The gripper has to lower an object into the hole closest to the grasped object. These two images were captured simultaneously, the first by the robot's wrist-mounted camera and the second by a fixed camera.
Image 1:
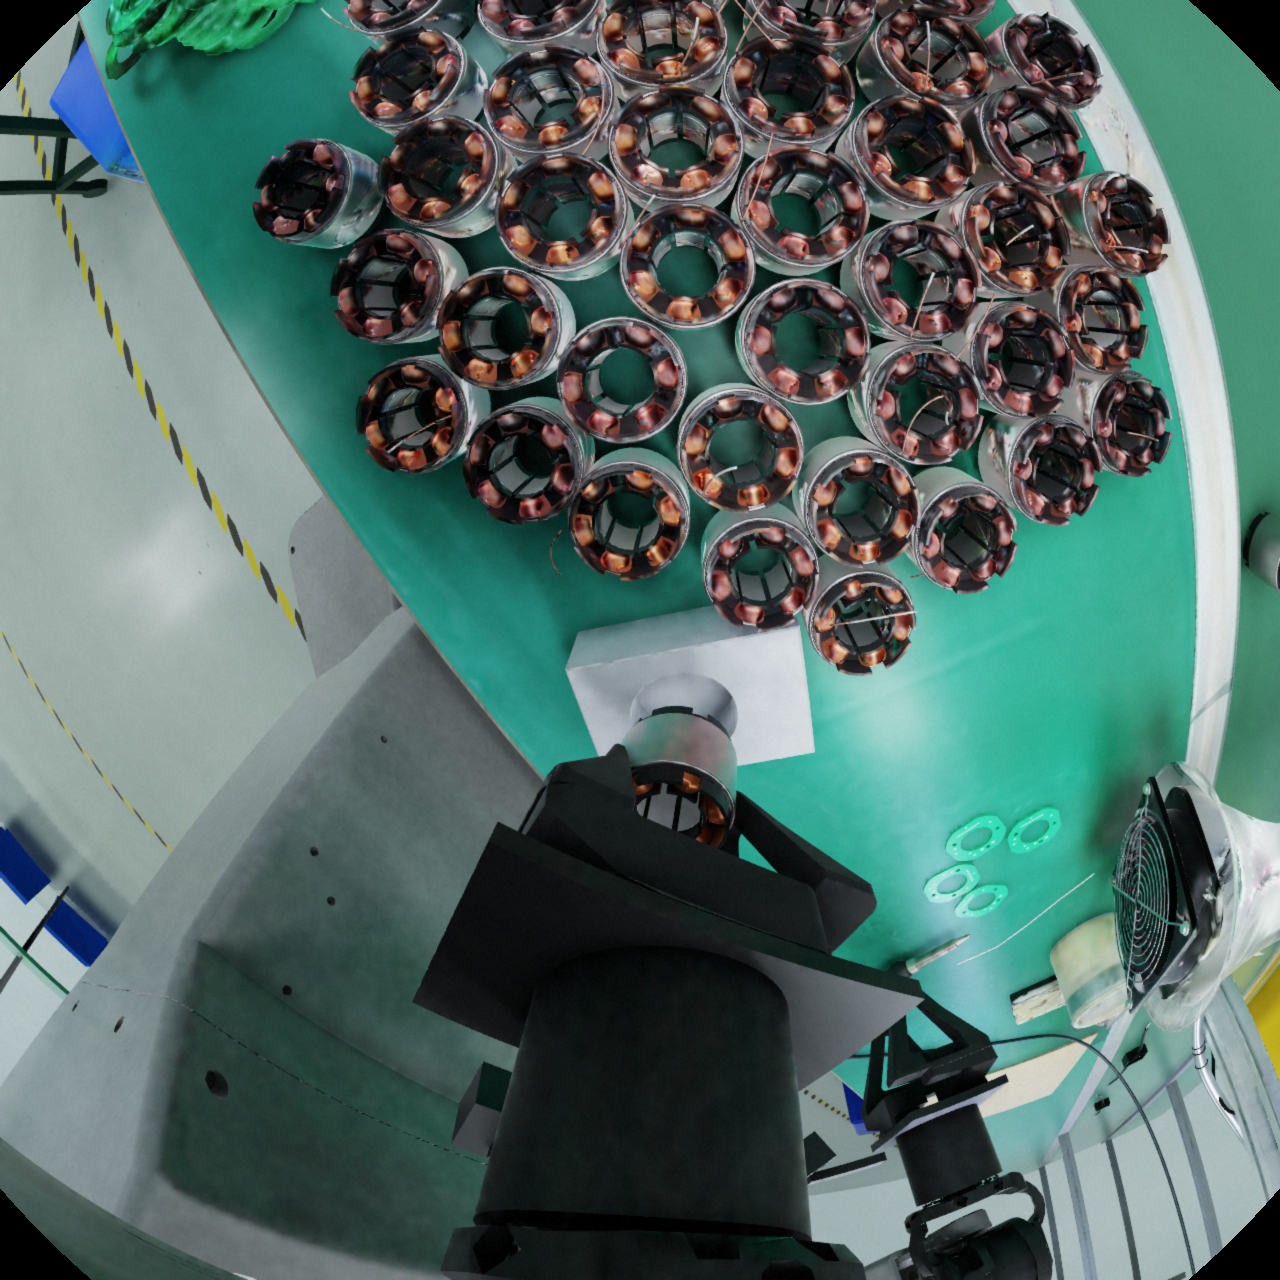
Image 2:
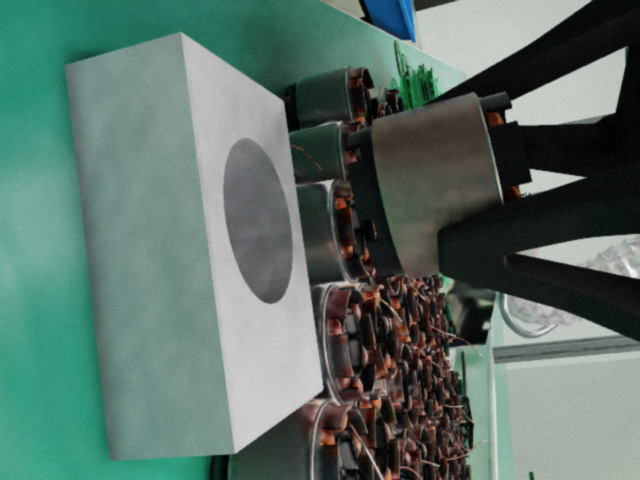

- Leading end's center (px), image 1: (679, 749)
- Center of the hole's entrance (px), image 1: (683, 717)
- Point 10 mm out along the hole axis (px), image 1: (683, 732)
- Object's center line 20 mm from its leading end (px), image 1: (674, 784)
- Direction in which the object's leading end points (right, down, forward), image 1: [0.15, -0.46, 0.88]
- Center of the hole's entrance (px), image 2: (262, 220)
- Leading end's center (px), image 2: (368, 205)
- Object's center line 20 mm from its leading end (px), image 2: (440, 188)
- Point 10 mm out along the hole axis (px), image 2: (295, 215)
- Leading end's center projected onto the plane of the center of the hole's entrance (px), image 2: (271, 222)
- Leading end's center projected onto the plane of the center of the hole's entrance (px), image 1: (681, 705)
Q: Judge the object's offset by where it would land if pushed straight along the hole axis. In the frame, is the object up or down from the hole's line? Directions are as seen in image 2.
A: It's down from the line in the frame.
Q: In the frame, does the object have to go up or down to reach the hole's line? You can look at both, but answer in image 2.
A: It has to go up in the frame.
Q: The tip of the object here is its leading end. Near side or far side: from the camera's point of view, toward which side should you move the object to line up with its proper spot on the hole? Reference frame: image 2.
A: Near side
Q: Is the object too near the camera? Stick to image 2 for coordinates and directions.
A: No
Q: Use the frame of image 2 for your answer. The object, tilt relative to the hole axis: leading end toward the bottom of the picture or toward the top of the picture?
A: Down
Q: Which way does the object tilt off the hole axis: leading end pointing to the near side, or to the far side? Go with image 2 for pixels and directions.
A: Near side
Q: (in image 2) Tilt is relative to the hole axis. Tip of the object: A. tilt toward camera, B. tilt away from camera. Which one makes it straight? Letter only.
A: B
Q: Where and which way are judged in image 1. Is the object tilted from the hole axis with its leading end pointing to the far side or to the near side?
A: Far side
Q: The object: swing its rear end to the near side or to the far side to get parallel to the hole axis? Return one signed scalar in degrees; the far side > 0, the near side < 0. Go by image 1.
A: 2
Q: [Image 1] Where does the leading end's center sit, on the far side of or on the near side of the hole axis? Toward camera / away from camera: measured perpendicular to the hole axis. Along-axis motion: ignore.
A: Near side
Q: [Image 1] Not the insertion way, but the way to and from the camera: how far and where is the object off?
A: 6 mm too close to the camera
